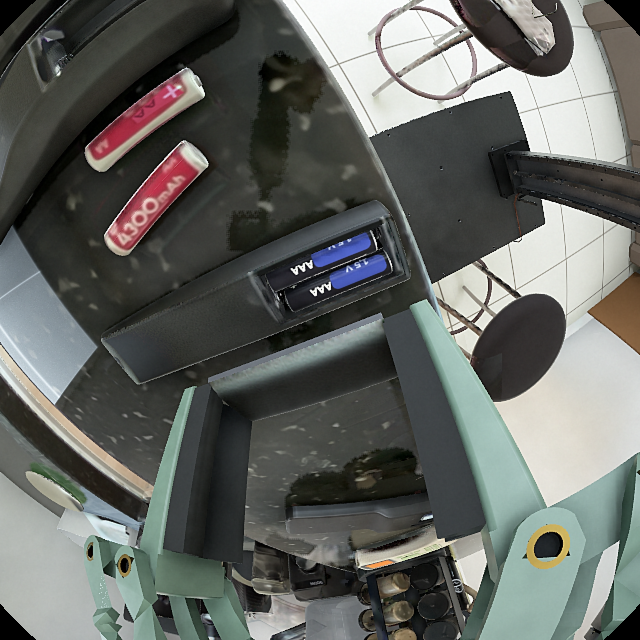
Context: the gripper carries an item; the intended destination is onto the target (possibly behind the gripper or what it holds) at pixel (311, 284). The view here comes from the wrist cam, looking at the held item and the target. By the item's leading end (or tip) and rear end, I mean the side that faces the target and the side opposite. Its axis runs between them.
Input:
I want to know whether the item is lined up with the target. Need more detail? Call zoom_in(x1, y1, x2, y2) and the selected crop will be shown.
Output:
zoom_in(100, 140, 490, 530)
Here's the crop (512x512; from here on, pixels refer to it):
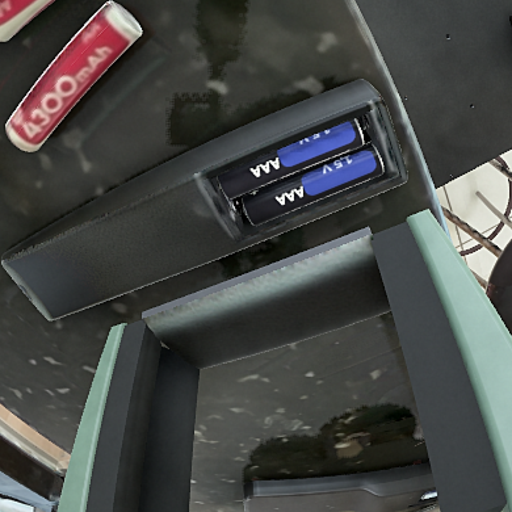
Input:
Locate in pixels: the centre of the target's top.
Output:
[277, 189]
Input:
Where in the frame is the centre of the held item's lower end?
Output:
[270, 309]
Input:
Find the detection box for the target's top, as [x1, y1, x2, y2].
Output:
[138, 94, 411, 274]
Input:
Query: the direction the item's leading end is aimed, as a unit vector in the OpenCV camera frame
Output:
[-0.05, -0.64, 0.77]
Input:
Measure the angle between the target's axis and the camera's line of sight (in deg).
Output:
23
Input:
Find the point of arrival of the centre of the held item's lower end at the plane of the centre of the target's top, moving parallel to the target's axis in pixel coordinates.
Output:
[263, 229]
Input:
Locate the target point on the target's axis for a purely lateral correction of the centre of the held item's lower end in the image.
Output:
[290, 259]
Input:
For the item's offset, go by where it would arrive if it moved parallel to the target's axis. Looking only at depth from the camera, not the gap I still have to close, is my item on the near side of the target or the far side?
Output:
It's on the far side.
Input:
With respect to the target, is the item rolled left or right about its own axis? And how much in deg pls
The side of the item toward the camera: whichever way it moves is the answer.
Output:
4° left
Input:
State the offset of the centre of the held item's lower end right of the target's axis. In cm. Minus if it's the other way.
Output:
-0.55
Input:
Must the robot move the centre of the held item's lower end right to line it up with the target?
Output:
Yes
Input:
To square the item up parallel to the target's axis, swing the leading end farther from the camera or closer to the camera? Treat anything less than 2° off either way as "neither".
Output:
Farther
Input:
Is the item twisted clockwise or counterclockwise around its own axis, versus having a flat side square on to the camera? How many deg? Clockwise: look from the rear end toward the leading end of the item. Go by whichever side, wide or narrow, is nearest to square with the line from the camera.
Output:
27° counterclockwise
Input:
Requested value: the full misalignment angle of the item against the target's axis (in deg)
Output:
11
